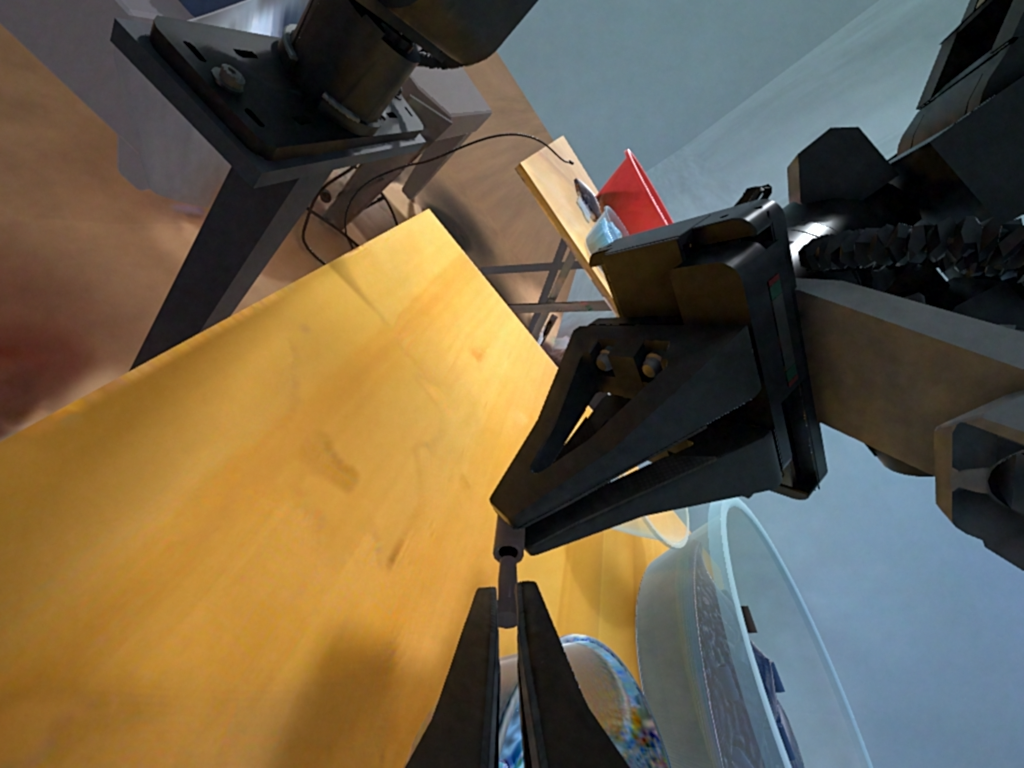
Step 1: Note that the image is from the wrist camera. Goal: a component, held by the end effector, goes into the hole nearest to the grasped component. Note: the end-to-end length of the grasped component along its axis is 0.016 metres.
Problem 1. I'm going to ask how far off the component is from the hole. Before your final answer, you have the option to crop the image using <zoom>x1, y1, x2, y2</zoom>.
<zoom>470, 540, 580, 650</zoom>
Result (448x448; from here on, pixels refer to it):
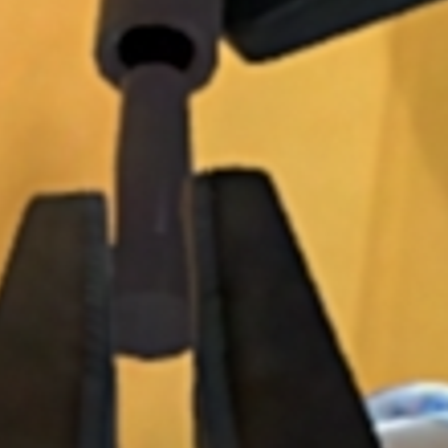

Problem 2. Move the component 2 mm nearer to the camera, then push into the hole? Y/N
No. Tilt the component's rear end 4 degrees to the left, pivoting on its leading end. Then make that move, and slide it straight in.
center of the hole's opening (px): (156, 57)
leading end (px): (155, 87)
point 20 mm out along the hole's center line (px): (125, 354)
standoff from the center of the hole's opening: 1 mm
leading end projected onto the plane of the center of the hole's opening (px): (156, 74)
